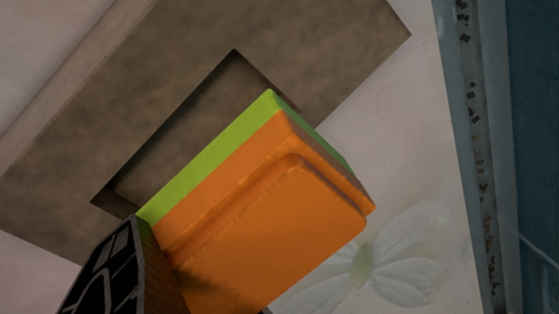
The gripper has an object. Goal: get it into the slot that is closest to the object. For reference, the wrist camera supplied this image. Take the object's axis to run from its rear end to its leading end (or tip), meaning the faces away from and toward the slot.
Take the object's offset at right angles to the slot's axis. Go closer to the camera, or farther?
Farther.
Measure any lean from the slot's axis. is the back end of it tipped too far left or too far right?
left
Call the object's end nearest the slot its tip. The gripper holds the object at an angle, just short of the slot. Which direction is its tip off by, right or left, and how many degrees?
Right, 5 degrees
